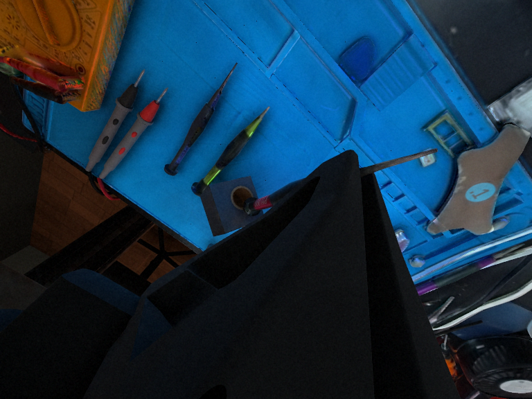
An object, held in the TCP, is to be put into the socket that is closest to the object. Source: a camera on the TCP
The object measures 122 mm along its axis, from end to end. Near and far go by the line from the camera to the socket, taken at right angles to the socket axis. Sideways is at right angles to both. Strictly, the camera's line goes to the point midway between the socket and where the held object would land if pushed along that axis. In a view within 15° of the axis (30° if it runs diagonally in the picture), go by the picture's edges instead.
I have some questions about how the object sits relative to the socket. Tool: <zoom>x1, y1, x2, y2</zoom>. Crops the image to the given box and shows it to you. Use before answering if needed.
<zoom>210, 170, 310, 270</zoom>
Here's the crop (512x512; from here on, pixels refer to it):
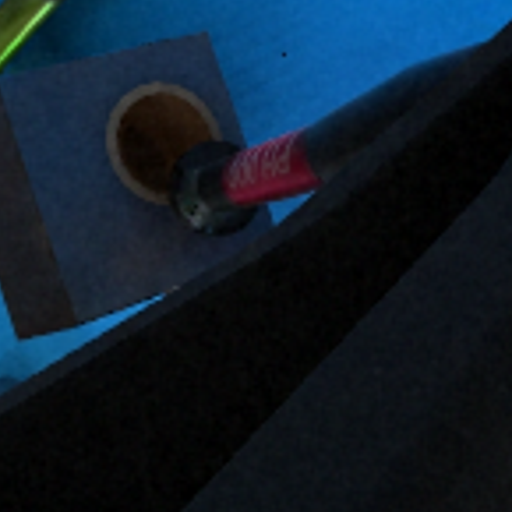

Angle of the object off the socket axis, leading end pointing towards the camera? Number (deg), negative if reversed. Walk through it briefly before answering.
If it were straight, the object would be seen about 27° from end-on
It's seen about 22° from end-on
Its back end leans 27 - 22 = 5° closer to the camera, so its leading end points farther from the camera
So: -5

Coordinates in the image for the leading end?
(208, 190)

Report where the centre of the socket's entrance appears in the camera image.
(167, 143)

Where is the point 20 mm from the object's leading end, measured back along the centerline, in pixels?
(261, 174)

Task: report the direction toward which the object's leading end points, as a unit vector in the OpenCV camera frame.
[-0.44, 0.15, 0.89]

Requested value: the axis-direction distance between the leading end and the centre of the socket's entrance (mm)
3.6

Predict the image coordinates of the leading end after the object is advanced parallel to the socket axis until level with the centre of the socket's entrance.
(199, 194)

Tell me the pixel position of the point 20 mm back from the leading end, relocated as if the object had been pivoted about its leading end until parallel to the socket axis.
(266, 163)
